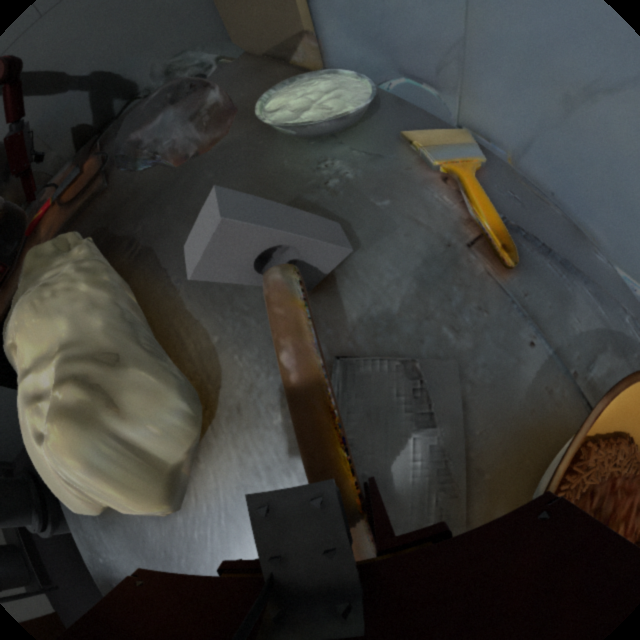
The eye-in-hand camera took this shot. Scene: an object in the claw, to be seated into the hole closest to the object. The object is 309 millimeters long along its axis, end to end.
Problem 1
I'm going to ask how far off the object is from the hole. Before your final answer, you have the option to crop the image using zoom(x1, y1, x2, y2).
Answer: zoom(170, 200, 380, 410)
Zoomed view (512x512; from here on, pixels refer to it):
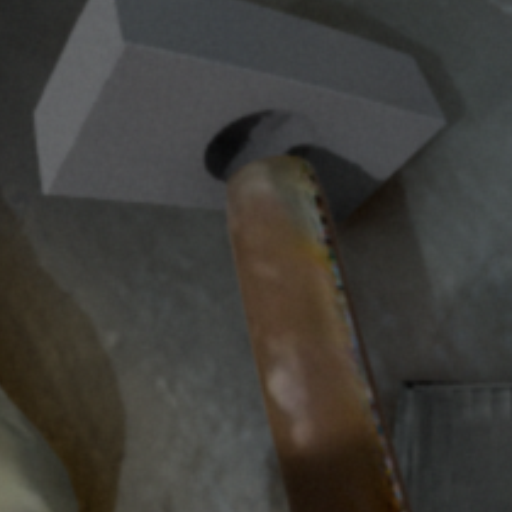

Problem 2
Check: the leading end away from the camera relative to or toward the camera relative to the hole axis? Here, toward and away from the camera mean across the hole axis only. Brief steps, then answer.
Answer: Leading end at (268, 175), hole at (261, 148)
Gap along the axis ≈ 6.8 mm
Pushed straight in, it lands at (262, 156)
Its miss has a component of 7.4 px away from the camera
Scale that way ≈ 2.06 px/mm
Offset = 7.4 / 2.06 = 3.6 mm
Answer: away

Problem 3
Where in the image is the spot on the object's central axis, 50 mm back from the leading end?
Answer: (311, 345)

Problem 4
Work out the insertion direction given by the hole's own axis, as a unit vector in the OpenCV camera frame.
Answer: [-0.34, -0.87, 0.37]

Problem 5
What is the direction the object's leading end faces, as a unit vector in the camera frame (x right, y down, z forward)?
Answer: [-0.26, -0.90, 0.34]

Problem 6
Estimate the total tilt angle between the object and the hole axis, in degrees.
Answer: 5°
